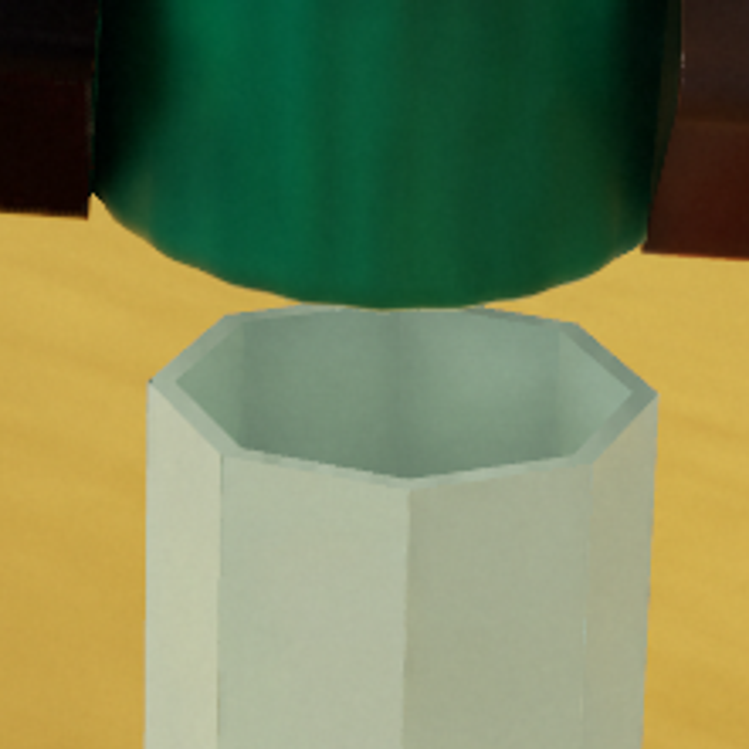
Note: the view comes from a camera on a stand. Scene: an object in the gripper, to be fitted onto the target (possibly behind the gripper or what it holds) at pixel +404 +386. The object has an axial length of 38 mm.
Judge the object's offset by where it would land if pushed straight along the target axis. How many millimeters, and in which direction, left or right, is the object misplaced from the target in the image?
1.8 mm, left
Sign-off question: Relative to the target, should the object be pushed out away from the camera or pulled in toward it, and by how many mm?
In toward the camera, 5.3 mm
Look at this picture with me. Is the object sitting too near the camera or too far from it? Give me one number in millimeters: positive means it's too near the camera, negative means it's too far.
-5.3 mm
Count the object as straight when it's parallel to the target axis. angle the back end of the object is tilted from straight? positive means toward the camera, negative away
+7.5°
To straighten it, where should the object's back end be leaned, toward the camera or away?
It should be leaned away from the camera.
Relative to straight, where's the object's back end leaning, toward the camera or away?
It's leaning toward the camera.
